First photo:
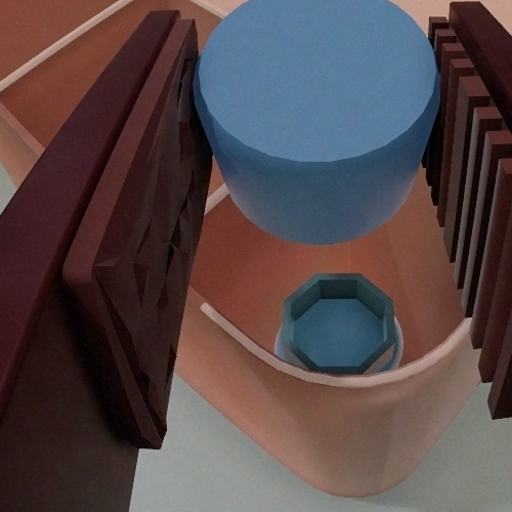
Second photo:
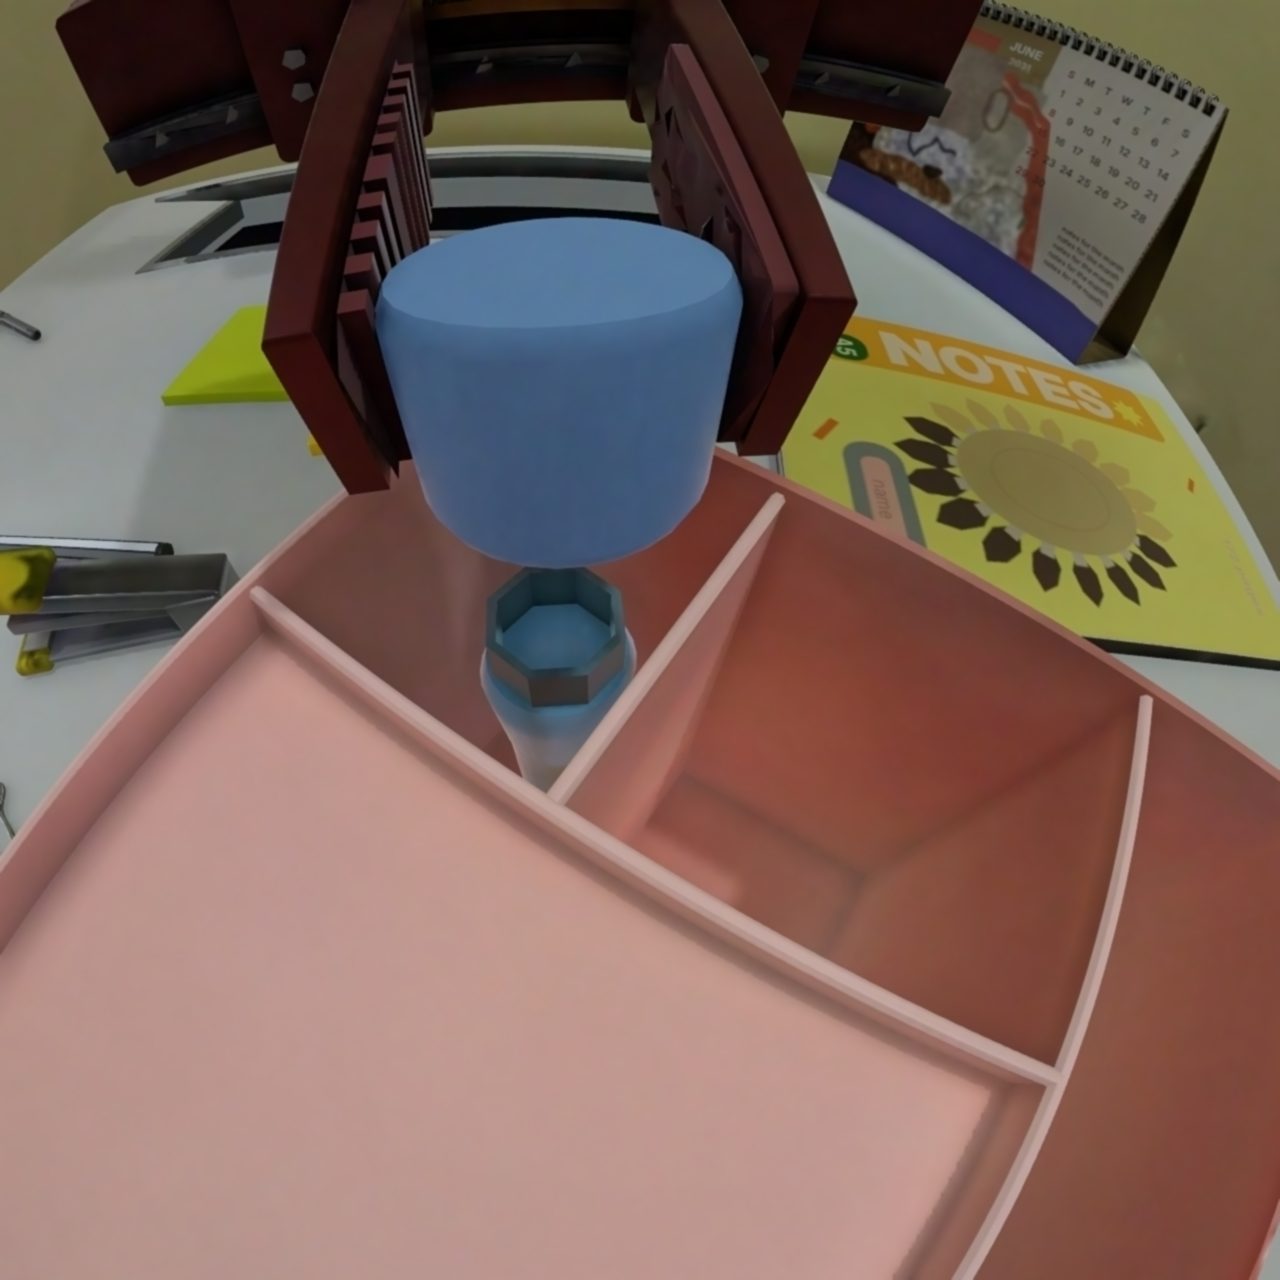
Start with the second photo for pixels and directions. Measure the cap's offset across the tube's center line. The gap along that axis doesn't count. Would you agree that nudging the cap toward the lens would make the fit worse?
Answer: Yes
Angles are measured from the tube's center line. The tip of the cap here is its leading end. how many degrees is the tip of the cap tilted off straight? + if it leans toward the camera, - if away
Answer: +6°
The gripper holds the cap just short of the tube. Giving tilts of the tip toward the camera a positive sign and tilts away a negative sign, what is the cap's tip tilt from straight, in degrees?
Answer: +6°
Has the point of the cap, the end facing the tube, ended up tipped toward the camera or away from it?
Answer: Toward the camera
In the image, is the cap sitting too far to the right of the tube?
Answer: Yes
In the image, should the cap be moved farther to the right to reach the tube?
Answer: No
